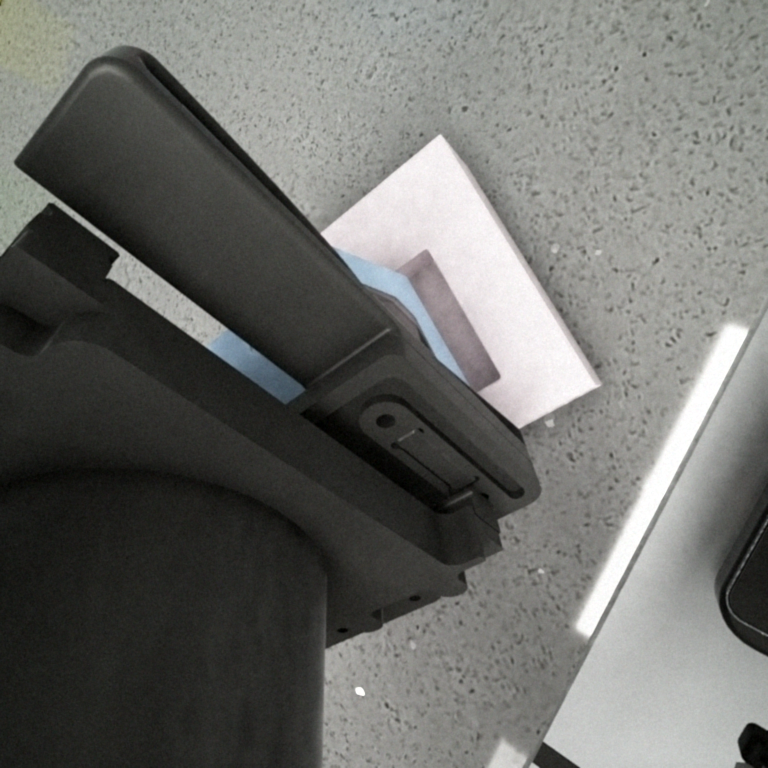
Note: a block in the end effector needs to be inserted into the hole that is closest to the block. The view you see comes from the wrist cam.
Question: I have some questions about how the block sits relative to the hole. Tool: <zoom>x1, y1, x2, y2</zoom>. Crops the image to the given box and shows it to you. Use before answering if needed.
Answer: <zoom>180, 200, 610, 630</zoom>
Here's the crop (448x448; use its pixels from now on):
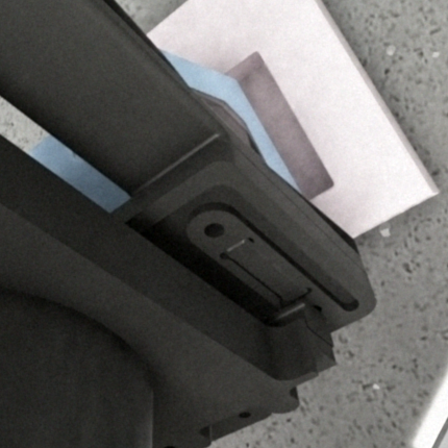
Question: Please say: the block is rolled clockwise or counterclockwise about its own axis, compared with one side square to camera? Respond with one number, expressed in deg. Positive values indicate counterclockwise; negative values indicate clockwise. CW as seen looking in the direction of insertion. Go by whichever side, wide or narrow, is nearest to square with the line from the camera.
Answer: +30
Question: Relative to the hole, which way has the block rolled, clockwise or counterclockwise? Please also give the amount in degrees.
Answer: counterclockwise, 1°
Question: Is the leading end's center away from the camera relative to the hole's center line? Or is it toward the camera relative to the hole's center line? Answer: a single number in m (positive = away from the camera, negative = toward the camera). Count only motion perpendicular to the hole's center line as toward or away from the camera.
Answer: +0.0059
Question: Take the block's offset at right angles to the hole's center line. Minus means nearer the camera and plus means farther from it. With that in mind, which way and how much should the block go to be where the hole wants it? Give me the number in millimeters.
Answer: -5.9 mm
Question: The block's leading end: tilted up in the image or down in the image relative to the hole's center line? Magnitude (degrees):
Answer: up, 1°
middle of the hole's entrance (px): (232, 156)
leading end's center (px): (213, 183)
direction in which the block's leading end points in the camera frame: [0.44, -0.02, 0.90]
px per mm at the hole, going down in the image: 2.7
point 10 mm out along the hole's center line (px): (221, 155)
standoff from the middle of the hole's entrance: 0.0031 m
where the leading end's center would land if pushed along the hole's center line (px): (216, 183)
